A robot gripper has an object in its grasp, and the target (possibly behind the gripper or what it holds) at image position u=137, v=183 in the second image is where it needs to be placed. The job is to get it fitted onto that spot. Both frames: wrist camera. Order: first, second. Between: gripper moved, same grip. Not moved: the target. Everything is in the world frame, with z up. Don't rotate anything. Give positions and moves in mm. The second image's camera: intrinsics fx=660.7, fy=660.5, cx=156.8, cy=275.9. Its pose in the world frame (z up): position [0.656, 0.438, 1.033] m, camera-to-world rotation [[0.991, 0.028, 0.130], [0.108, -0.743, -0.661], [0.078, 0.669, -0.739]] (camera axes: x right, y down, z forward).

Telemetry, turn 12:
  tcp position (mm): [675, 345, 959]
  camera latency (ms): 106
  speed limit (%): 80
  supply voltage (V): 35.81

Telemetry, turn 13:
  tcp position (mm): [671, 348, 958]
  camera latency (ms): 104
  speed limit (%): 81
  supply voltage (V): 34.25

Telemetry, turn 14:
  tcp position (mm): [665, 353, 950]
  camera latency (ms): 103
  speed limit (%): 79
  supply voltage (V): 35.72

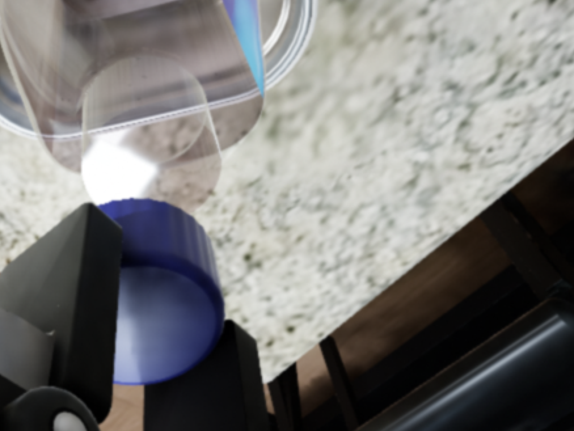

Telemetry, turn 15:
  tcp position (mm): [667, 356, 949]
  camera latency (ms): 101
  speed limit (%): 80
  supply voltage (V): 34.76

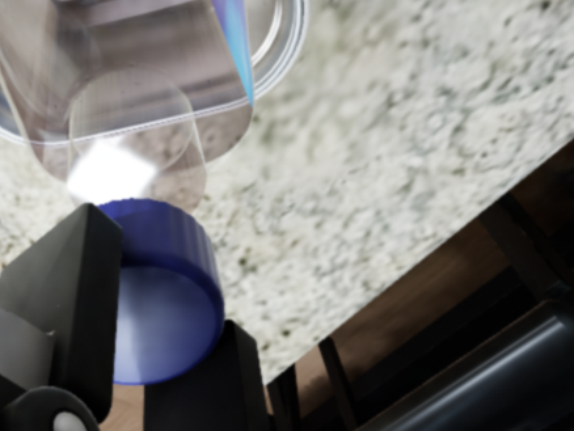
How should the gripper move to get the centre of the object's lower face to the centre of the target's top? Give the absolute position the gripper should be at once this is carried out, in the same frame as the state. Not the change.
[667, 369, 940]

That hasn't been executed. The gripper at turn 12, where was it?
[675, 345, 959]
